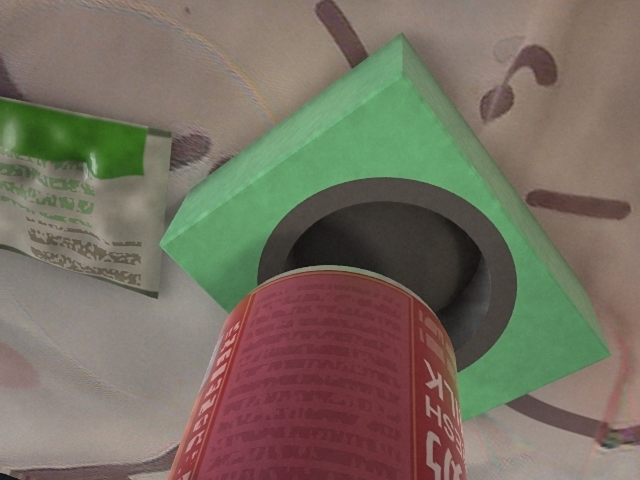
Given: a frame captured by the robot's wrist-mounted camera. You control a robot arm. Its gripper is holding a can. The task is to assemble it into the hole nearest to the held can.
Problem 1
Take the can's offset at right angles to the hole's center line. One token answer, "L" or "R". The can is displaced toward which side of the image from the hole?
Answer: L
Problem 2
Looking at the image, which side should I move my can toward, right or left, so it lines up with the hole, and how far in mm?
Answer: Right, 12.7 mm
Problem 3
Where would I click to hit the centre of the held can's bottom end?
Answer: [335, 360]
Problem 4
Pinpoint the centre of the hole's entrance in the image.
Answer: [384, 293]
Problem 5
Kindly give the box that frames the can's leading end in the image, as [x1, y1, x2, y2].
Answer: [224, 265, 449, 439]
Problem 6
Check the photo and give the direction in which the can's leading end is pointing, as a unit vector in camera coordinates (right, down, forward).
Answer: [0.10, -0.51, 0.85]
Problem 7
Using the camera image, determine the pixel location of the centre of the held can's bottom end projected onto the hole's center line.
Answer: [381, 365]
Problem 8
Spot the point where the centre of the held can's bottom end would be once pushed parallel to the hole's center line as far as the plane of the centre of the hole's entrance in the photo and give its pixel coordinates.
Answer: [344, 288]
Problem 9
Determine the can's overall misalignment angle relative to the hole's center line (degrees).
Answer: 1
